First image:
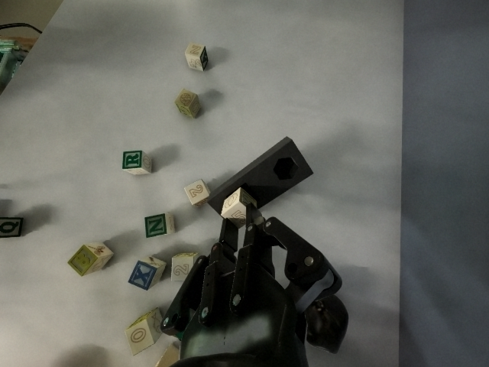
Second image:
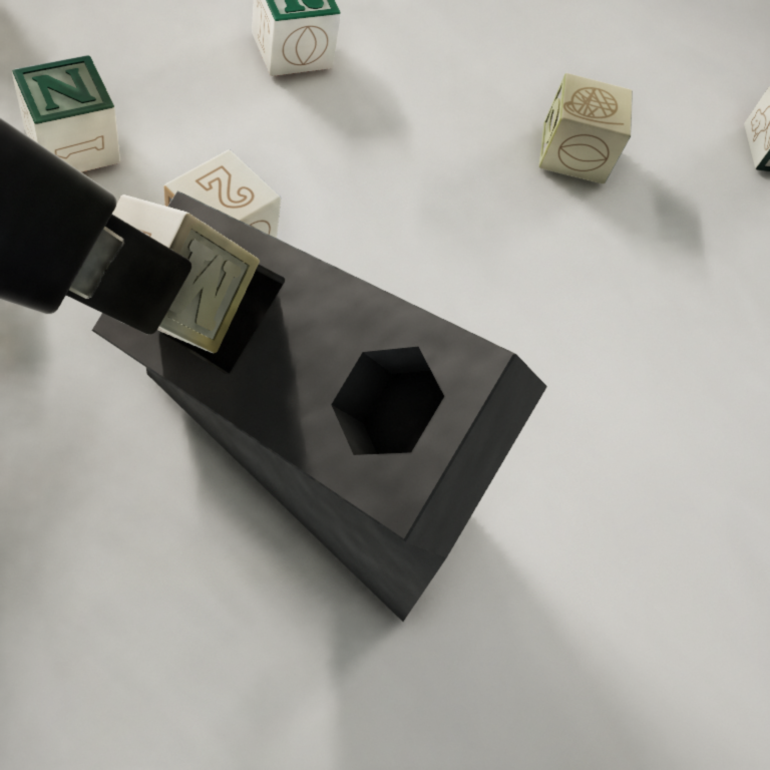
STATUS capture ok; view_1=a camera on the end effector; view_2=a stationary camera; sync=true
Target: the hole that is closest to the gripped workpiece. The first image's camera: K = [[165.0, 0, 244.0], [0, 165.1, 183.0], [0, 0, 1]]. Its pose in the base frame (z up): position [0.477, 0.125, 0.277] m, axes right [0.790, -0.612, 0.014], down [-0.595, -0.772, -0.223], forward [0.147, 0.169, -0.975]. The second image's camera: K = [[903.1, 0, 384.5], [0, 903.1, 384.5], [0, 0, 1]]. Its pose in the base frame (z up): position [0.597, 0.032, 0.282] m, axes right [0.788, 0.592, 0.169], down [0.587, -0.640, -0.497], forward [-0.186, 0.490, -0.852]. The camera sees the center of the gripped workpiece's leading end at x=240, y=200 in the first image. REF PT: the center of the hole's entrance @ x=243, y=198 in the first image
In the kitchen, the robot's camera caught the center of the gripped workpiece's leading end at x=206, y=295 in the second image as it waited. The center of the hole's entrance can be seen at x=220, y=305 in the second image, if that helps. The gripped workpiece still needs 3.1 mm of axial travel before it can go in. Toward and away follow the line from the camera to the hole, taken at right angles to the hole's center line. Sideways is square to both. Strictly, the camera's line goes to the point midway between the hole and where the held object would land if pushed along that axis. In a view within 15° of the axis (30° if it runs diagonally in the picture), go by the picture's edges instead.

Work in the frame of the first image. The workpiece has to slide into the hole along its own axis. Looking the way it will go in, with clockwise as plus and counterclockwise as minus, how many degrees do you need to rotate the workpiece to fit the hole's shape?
+6°
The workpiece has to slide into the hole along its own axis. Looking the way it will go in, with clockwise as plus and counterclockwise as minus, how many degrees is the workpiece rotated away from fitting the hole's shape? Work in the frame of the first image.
-6°
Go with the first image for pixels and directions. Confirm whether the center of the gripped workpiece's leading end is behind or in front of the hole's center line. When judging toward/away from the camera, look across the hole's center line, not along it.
behind
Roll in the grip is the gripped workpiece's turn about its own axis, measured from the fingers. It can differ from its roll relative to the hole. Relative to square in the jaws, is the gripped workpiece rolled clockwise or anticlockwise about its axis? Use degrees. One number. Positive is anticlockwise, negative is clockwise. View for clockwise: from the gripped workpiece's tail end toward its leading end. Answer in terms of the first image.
7
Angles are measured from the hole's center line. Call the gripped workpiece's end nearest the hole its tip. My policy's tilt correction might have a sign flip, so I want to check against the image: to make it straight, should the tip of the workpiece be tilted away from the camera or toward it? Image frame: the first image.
The tip should be tilted away from the camera.
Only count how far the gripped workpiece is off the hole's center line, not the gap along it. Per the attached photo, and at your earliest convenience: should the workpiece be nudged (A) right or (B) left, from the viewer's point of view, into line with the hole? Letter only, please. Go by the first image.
A
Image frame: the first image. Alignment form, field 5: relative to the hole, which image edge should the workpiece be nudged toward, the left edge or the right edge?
Right edge
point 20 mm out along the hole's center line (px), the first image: x=243, y=206
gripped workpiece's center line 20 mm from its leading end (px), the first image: x=239, y=210
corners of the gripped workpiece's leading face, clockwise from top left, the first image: x=224, y=200, x=240, y=186, x=256, y=201, x=240, y=213
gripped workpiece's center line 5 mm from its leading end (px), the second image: x=194, y=288
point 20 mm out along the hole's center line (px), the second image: x=176, y=277
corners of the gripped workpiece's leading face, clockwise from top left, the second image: x=195, y=239, x=262, y=260, x=217, y=355, x=152, y=328
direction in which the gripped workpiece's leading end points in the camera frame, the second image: [0.53, 0.31, 0.79]
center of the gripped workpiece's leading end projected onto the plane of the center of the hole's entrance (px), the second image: x=212, y=299
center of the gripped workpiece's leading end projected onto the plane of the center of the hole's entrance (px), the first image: x=240, y=199
